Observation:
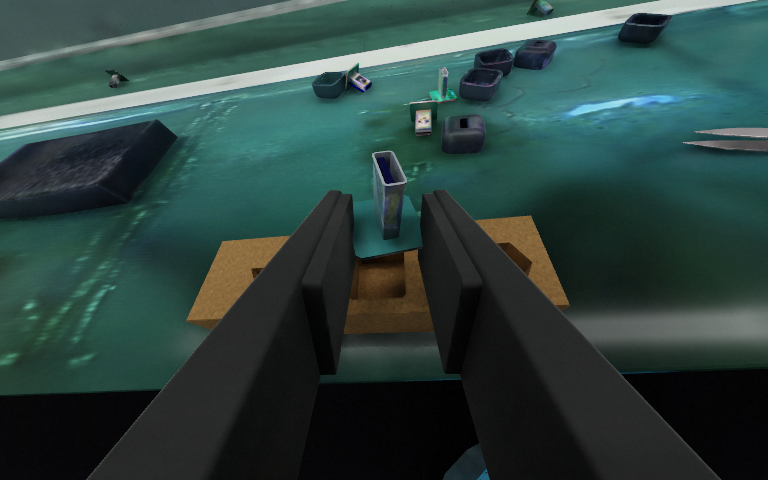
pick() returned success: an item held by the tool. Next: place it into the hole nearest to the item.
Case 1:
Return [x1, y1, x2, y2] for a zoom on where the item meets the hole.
[330, 130, 520, 320]
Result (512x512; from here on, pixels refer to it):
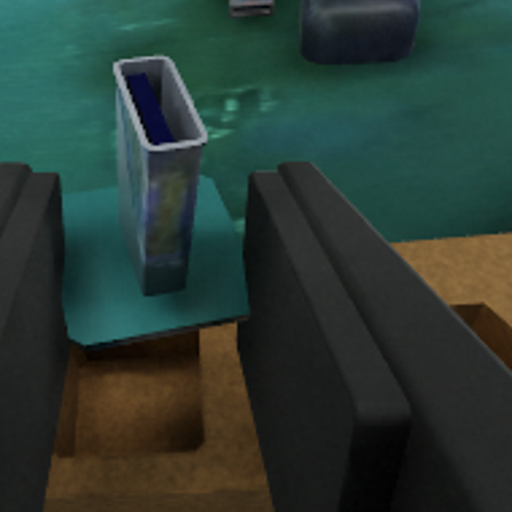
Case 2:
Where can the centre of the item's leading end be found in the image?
(147, 264)
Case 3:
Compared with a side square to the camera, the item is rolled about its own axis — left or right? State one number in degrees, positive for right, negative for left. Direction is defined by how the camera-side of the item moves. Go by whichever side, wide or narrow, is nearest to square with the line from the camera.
16.0
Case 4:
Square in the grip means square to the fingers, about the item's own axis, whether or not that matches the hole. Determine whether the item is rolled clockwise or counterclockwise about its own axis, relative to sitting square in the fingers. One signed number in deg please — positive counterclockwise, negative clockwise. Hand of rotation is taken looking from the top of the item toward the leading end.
13.8
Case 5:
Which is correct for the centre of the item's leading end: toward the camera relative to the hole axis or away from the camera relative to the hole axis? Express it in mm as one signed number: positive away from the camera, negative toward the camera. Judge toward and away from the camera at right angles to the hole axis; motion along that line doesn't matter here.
-2.1
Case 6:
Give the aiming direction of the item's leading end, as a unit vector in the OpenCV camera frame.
[-0.02, 0.61, 0.79]
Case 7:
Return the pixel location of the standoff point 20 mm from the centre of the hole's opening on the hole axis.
(103, 314)
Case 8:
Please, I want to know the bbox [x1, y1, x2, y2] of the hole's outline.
[50, 313, 204, 458]
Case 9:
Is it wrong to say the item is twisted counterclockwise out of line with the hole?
No
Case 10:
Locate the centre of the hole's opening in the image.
(128, 382)
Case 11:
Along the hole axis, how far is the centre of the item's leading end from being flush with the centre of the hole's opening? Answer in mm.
30.3 mm
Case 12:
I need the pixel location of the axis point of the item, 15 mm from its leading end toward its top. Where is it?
(151, 166)
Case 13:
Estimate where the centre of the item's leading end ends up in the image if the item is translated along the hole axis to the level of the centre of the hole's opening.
(174, 380)
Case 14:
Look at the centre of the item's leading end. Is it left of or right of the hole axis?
Right
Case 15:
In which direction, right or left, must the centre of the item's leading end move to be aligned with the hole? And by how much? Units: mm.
7.1 mm left
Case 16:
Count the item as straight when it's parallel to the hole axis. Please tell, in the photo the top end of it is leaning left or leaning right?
right
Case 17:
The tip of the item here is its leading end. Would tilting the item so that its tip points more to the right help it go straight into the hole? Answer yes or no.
yes
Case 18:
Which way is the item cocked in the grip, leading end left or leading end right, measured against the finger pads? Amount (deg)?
1.4° left
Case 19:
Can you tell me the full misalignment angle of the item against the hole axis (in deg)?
10.2
